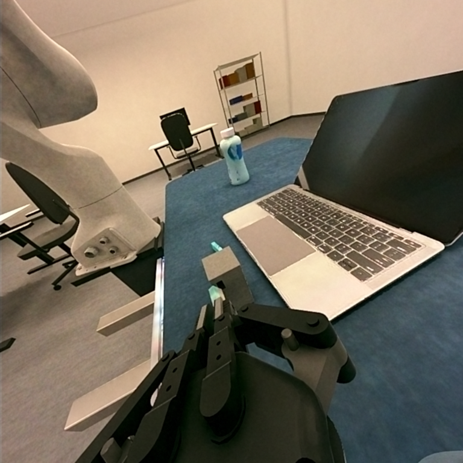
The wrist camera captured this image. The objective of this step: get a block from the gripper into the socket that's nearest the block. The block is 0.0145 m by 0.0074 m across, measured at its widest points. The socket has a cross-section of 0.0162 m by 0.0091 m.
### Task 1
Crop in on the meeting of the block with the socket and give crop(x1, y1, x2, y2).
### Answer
crop(170, 250, 270, 350)
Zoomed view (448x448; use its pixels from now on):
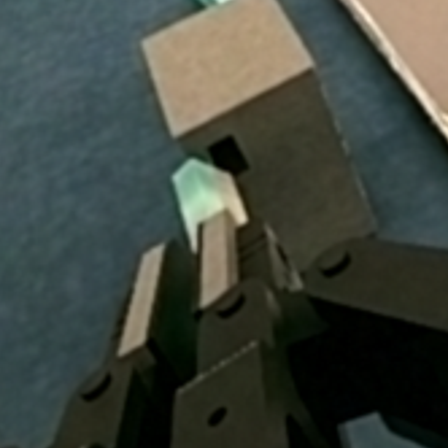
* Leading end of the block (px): (201, 175)
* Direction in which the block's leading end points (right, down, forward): [-0.33, -0.48, 0.81]
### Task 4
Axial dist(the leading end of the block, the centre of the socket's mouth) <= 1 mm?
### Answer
Yes
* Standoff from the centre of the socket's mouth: 0.8 mm
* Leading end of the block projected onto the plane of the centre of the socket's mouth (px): (201, 173)
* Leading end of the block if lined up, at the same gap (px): (227, 162)
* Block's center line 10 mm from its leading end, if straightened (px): (213, 207)
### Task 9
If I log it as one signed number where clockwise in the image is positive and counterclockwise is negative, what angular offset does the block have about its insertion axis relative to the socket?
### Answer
-27°
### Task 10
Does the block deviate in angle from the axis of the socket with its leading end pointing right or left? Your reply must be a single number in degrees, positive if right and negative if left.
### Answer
1
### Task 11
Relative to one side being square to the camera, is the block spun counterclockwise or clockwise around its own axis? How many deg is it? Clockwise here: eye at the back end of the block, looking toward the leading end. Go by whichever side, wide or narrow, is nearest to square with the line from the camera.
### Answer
35° counterclockwise
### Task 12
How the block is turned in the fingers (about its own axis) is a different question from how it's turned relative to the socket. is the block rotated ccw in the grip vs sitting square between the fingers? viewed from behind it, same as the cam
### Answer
yes
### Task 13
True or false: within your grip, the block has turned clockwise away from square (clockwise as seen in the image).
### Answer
False
